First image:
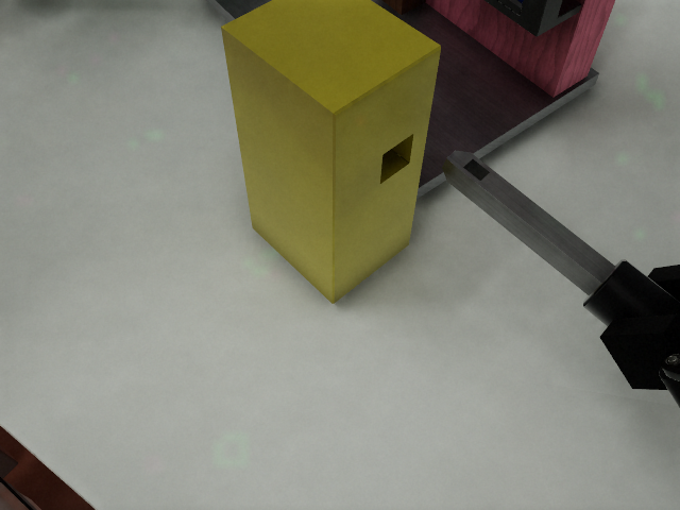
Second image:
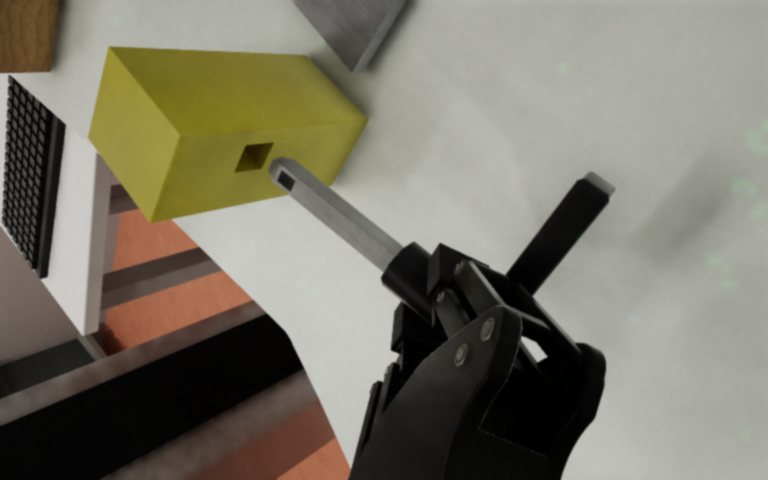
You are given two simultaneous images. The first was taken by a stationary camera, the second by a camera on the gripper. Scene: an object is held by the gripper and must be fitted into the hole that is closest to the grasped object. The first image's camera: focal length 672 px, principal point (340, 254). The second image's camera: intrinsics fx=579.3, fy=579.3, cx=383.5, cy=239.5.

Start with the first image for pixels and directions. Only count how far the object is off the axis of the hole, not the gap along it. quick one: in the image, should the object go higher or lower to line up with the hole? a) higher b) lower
b
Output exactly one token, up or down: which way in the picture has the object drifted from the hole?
up
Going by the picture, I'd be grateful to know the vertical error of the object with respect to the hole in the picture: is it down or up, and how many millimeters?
Up, 10 mm
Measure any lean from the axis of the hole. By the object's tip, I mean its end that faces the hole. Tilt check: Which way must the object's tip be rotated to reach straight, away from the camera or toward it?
The tip must be rotated 10° away from the camera.
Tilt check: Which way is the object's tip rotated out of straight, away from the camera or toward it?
The tip is rotated 10° toward the camera.
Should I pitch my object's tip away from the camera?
Yes.
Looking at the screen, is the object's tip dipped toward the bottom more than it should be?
No
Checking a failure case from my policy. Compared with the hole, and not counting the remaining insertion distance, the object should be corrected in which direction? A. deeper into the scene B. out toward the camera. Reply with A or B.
B
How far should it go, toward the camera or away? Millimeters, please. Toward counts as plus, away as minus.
+2 mm
